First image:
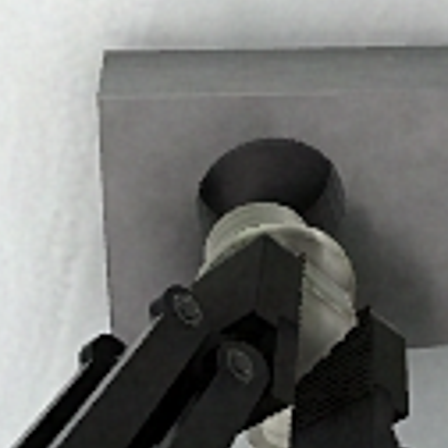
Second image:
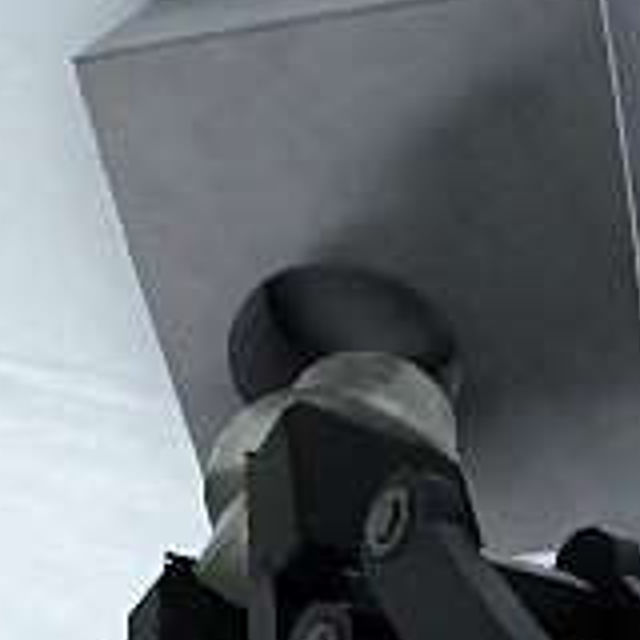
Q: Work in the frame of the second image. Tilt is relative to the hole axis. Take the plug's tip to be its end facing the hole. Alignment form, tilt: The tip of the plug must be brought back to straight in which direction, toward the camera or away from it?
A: The tip must be brought back 3.9° toward the camera.
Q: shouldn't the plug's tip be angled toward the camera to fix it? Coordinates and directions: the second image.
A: yes
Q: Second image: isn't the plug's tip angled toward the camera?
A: no
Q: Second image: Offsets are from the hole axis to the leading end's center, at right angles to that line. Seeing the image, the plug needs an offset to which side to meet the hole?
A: The left
